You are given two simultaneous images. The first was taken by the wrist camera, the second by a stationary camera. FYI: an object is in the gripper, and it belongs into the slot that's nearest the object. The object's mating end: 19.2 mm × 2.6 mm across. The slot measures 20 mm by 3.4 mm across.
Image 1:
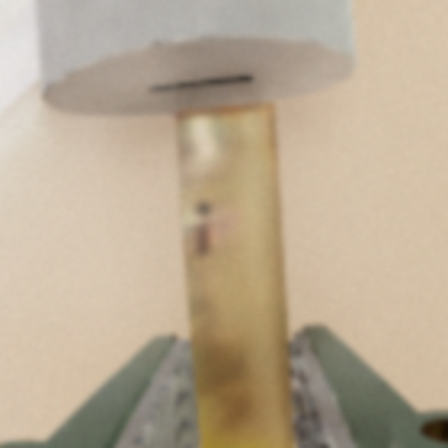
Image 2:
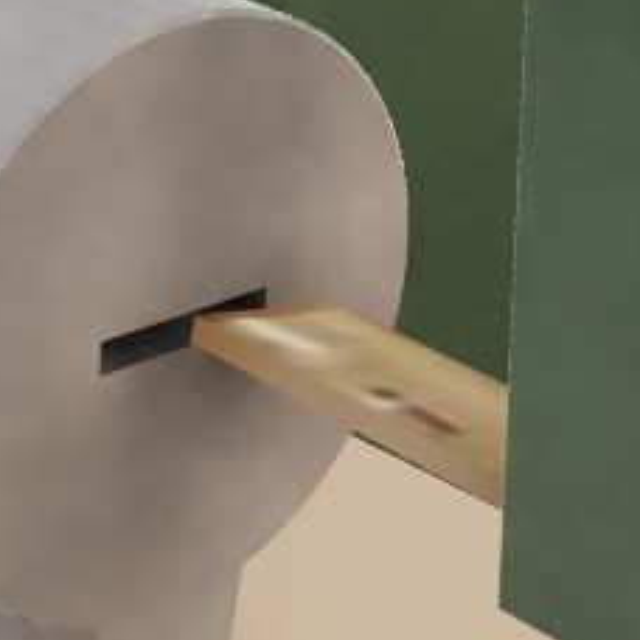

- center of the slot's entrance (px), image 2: (185, 330)
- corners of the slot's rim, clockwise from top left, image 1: (146, 88), (252, 76), (252, 80), (149, 91)

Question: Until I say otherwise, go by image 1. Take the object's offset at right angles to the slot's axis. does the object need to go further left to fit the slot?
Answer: yes

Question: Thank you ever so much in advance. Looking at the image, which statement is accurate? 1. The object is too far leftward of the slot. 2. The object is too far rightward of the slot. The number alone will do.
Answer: 2

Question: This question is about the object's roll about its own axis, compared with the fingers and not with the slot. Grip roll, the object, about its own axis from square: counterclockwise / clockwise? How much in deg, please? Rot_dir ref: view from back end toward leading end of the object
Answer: 13.3° clockwise

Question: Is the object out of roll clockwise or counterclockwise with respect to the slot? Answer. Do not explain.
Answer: clockwise
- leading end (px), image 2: (262, 320)
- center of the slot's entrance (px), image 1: (199, 83)

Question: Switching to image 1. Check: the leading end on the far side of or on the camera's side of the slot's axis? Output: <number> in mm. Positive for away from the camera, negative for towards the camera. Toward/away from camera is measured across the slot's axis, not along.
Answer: -2.0

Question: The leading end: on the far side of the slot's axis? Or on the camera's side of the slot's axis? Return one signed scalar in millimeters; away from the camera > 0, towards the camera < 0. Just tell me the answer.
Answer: -2.0
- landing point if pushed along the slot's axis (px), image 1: (221, 78)

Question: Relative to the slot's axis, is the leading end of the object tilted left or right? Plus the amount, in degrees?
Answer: 1.3° right
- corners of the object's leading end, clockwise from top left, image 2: (188, 311), (337, 302), (331, 328), (182, 338)
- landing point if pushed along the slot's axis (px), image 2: (221, 300)
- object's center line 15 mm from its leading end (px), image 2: (379, 379)
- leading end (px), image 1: (224, 104)
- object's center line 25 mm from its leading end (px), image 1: (232, 228)
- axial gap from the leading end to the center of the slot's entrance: 5.4 mm
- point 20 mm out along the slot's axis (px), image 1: (208, 179)
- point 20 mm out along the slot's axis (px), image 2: (342, 408)

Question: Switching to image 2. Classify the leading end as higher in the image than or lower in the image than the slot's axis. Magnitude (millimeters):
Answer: 3.9 mm higher

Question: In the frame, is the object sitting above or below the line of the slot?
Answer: Above
